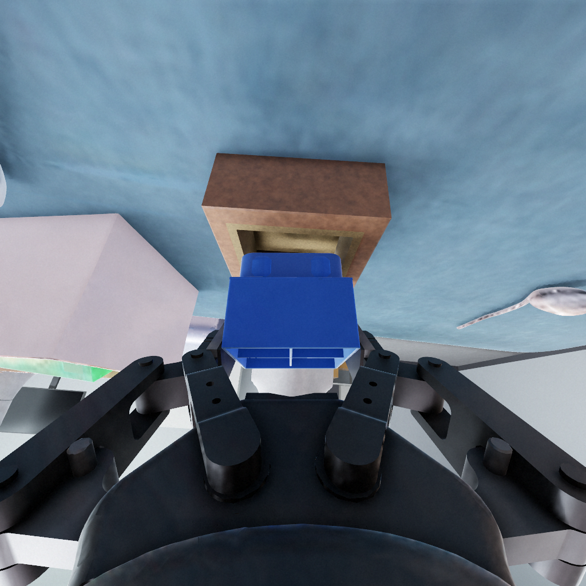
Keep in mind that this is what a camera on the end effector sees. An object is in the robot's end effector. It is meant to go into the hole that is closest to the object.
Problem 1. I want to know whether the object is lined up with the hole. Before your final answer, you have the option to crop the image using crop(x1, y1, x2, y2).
crop(180, 190, 410, 420)
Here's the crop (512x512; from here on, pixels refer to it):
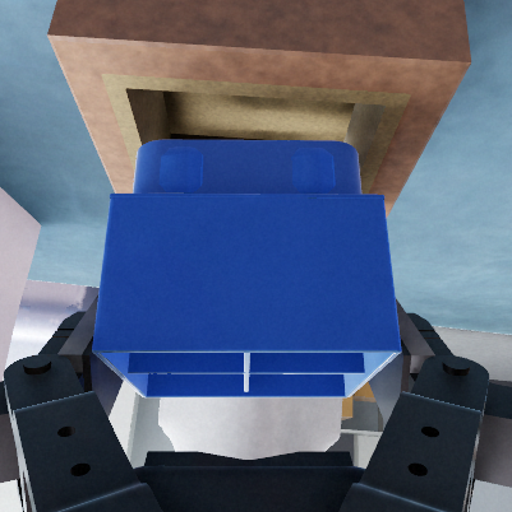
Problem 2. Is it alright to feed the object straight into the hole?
No. Tilt the object's rear end 4° left, pivoting on its leading end. Move the object 4 mm farther from the camera. Then guide it straight in.
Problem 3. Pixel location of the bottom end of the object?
(247, 194)
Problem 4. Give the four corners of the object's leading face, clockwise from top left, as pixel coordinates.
(131, 138), (363, 139), (330, 234), (162, 234)
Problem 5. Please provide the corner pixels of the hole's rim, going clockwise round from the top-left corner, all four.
(125, 88), (386, 105), (342, 218), (159, 206)
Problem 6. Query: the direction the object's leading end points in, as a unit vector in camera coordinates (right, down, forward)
[0.00, -0.91, 0.42]
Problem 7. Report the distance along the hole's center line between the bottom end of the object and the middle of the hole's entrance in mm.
13 mm
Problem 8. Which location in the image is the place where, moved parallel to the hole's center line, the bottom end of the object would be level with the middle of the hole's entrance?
(250, 157)
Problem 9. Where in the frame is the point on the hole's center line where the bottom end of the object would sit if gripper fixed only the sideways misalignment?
(249, 201)
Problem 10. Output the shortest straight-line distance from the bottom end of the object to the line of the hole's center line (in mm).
4 mm
